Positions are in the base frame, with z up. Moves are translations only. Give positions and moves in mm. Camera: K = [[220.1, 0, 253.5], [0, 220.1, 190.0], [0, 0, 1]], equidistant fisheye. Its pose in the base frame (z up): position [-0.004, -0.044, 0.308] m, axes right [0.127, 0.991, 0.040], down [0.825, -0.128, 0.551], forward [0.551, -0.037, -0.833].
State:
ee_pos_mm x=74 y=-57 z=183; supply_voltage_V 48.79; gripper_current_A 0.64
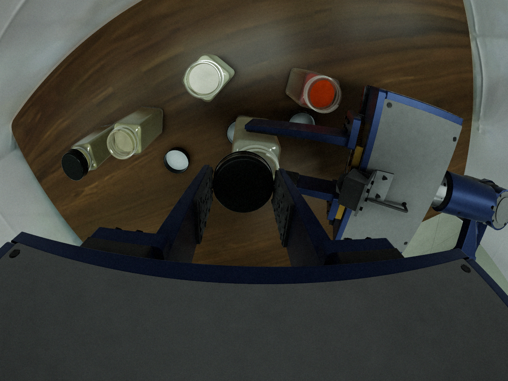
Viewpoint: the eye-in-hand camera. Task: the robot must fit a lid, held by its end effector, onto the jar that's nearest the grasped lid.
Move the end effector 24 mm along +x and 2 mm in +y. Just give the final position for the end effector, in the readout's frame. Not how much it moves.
x=98 y=-55 z=183

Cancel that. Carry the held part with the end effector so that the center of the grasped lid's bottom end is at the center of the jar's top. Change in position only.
x=5 y=9 z=-13
